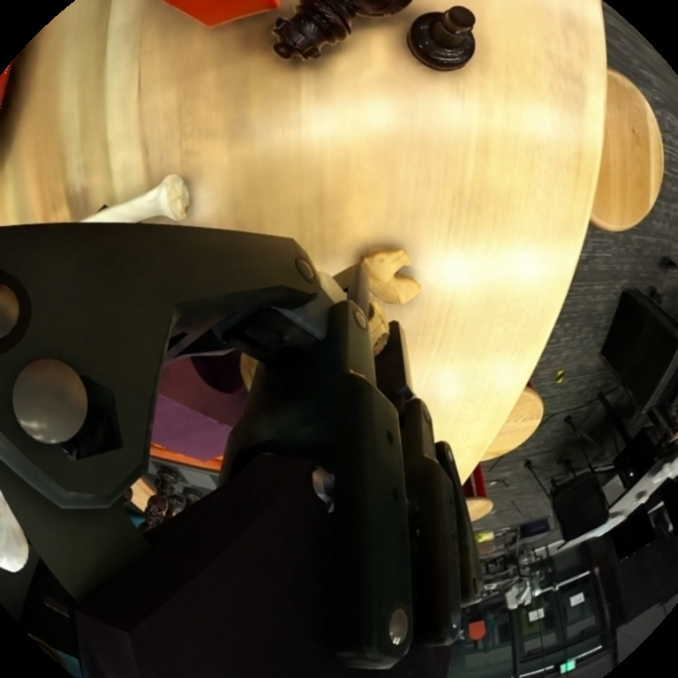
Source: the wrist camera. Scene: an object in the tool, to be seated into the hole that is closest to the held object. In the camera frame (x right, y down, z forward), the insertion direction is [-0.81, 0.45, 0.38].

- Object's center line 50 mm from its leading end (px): (367, 320)
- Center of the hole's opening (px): (223, 356)
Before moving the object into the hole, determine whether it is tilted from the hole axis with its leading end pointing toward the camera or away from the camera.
Toward
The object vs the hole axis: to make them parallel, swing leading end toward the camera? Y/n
No
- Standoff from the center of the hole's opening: 8 mm
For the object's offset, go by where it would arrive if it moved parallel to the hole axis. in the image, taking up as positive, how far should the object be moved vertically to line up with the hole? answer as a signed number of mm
+17 mm
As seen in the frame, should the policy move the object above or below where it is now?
Above
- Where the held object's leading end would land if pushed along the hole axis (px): (252, 386)
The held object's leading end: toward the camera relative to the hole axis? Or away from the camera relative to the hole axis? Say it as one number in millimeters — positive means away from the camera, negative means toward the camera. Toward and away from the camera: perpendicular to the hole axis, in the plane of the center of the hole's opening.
+6
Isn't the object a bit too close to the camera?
No
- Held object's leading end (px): (264, 379)
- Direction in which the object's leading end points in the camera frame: [-0.83, 0.47, 0.31]
